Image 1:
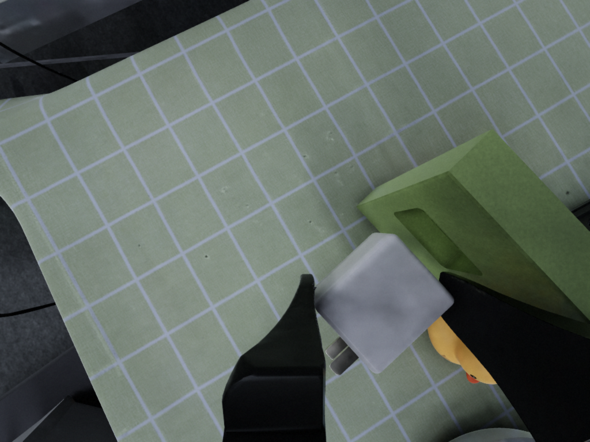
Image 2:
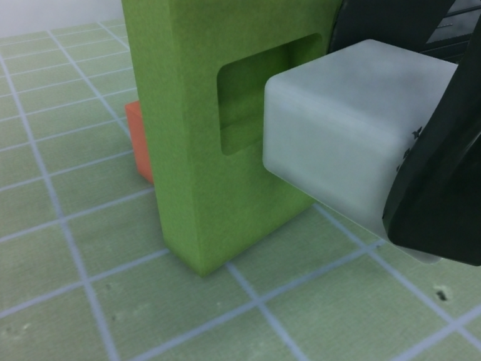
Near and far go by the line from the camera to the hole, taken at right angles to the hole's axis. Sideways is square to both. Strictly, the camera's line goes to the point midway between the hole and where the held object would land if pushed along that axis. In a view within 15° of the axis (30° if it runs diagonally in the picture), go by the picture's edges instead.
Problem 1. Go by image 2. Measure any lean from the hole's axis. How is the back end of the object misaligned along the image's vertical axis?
Tilted down

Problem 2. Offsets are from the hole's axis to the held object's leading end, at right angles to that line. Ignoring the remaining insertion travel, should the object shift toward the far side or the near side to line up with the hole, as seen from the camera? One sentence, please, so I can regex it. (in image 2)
It should shift toward the far side.

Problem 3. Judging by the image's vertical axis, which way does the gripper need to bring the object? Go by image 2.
Down
